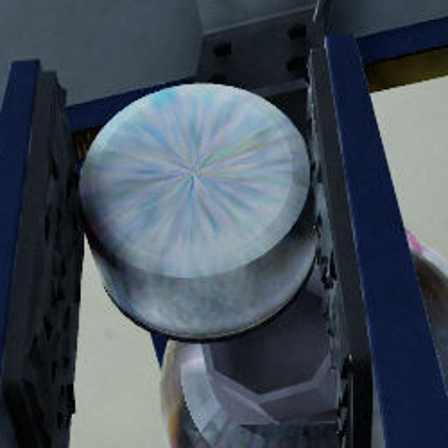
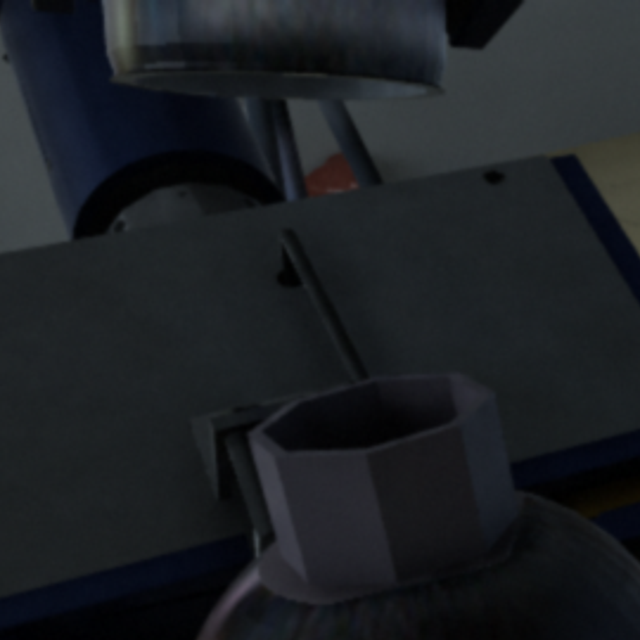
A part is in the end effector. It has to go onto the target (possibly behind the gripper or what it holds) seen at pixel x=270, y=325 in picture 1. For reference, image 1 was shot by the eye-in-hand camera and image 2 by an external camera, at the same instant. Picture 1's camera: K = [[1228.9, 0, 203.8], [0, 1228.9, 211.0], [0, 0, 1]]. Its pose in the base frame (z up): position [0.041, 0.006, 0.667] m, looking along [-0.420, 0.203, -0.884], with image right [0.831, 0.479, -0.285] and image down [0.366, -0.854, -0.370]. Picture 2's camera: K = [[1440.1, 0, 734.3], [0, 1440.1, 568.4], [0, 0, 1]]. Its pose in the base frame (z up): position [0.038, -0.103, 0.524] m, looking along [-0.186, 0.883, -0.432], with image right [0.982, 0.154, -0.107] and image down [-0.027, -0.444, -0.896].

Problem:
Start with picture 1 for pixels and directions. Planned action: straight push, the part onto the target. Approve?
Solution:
Not yet. Swing the part's top 11° left and 9° down in the image, pivoting on its lower end. Shift the part 1.1 mm right and 2.4 mm down in the image. Then push it straight on.
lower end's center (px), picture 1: (206, 242)
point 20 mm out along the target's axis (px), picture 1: (238, 288)
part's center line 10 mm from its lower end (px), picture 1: (198, 206)
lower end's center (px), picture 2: (283, 87)
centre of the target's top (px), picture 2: (371, 411)
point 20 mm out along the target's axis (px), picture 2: (329, 227)
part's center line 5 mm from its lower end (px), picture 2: (280, 34)
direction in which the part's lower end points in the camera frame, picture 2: [-0.01, 0.97, 0.24]
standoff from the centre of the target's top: 33.8 mm
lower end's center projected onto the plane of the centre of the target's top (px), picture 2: (357, 407)
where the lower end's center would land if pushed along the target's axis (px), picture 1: (263, 312)
